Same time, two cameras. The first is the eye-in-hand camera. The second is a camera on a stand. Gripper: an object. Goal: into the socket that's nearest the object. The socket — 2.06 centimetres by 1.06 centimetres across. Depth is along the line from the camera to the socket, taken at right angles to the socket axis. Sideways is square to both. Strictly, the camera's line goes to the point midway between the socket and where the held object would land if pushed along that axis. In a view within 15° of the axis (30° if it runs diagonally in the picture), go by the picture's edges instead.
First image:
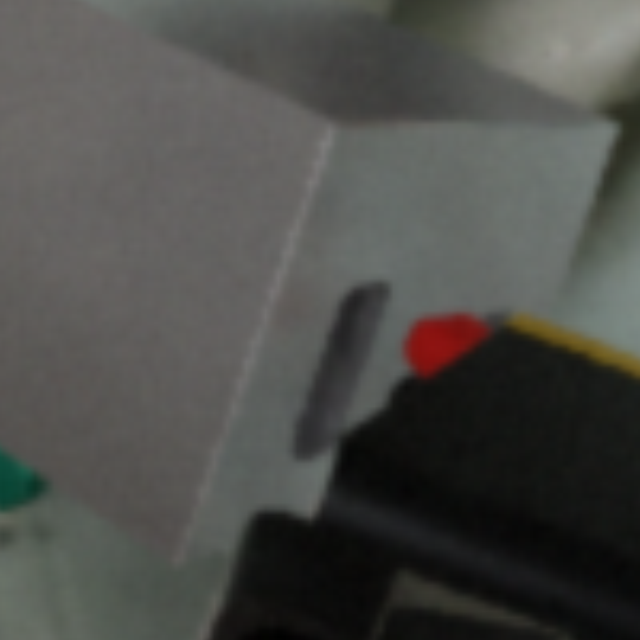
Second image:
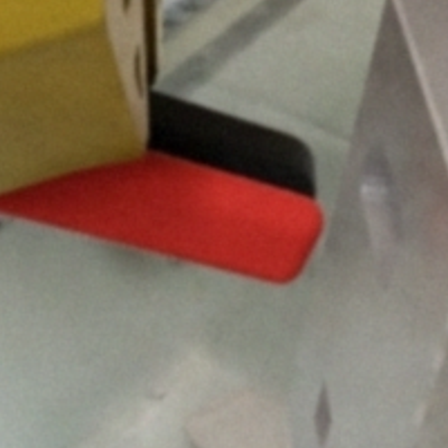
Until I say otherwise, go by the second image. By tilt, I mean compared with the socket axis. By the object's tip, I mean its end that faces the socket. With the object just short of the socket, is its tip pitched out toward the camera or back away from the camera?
Back away from the camera

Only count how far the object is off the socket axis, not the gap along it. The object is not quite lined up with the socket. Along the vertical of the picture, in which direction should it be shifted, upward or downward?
Upward

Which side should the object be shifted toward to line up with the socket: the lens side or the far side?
the far side

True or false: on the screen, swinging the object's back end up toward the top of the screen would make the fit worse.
True
